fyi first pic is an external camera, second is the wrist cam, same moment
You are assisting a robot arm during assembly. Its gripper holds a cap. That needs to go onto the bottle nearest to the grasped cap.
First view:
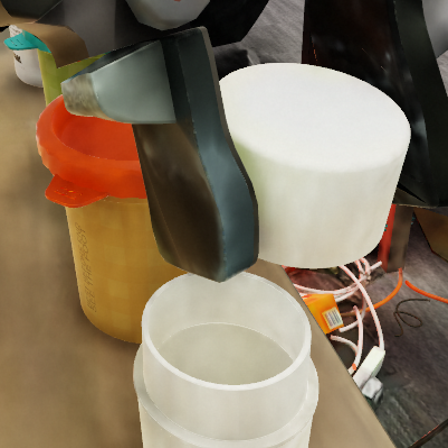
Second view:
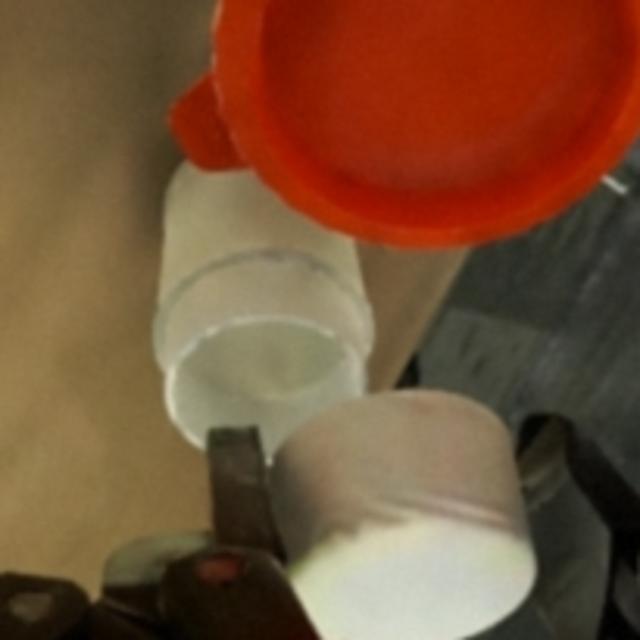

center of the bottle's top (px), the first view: (224, 322)
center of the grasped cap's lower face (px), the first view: (286, 202)
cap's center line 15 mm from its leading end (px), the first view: (301, 132)
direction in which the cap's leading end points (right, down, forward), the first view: [-0.02, 0.83, 0.55]
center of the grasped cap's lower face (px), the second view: (390, 467)
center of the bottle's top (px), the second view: (266, 394)
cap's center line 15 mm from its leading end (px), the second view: (406, 564)
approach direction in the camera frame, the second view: [0.03, -0.67, 0.74]
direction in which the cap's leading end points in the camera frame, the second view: [-0.03, -0.76, 0.65]
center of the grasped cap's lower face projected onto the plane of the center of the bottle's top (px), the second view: (378, 377)
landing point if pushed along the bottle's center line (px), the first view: (282, 279)
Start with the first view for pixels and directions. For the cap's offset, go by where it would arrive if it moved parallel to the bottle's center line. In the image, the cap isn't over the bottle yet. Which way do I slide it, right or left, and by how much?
Left, 10.0 mm
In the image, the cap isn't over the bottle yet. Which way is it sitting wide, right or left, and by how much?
Right, 10.0 mm
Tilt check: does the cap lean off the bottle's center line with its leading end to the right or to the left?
left
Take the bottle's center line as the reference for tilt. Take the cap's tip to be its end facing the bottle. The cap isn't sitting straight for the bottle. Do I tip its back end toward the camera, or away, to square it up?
Away
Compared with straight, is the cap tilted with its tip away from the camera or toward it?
It's tilted with its tip away from the camera.
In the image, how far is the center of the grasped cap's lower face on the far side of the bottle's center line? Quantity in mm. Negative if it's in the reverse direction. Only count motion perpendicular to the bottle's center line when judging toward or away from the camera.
12.8
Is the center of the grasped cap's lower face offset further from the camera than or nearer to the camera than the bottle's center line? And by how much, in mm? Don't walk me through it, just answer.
12.8 mm further
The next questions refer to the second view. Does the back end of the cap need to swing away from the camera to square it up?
No
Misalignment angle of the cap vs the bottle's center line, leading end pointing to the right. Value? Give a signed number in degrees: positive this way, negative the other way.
-2
